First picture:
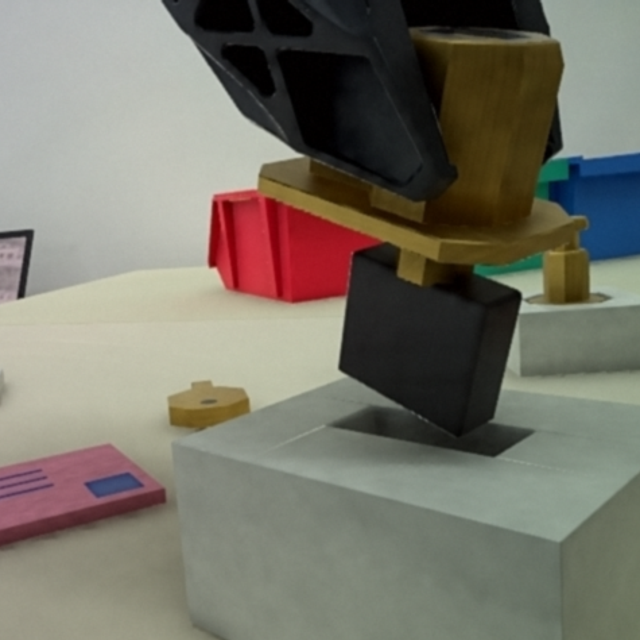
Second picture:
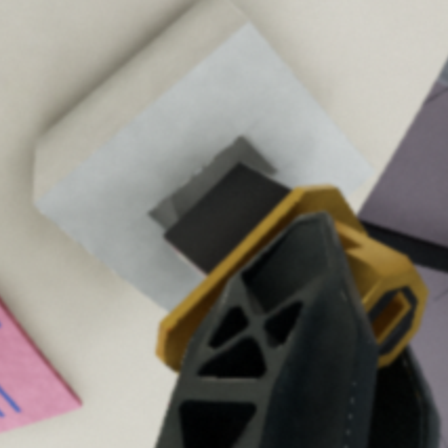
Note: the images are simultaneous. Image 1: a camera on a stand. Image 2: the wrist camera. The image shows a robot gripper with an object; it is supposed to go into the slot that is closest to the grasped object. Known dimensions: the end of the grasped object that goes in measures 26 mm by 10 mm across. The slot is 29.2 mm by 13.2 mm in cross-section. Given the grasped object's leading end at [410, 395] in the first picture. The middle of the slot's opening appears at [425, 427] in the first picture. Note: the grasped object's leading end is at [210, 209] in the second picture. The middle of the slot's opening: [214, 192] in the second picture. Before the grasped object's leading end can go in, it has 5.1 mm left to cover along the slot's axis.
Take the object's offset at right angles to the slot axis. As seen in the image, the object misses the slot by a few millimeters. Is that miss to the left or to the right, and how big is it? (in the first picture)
To the left, 2.1 mm

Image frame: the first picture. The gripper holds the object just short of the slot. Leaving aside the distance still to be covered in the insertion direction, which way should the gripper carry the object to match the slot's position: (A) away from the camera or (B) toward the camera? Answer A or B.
B

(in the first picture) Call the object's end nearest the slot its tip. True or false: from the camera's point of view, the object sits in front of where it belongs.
False

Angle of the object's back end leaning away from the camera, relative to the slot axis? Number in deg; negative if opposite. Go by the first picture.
-16

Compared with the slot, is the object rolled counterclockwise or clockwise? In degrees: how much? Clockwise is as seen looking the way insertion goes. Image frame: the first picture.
7 degrees clockwise

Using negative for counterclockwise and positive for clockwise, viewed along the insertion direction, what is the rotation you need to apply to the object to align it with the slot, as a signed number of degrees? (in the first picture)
-7°

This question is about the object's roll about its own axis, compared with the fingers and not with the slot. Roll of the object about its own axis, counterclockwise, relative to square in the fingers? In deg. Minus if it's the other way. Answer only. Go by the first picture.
-1

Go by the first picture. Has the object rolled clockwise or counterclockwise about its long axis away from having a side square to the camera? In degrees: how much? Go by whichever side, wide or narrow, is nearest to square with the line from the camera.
34 degrees clockwise
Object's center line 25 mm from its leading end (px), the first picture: [435, 256]
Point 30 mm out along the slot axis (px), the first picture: [416, 247]
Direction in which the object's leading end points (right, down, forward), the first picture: [-0.02, 0.89, 0.45]
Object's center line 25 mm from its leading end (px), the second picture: [274, 253]
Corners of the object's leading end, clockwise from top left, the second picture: [159, 234], [239, 158], [258, 185], [182, 259]
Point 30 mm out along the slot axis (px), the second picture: [250, 264]
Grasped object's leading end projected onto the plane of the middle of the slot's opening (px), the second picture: [205, 198]
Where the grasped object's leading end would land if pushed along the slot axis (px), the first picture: [412, 424]

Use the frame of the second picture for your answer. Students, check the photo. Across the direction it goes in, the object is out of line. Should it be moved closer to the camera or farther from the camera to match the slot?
Closer

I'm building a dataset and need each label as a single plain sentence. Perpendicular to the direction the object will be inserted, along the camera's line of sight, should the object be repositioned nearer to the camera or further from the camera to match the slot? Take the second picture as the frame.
It should be repositioned nearer to the camera.
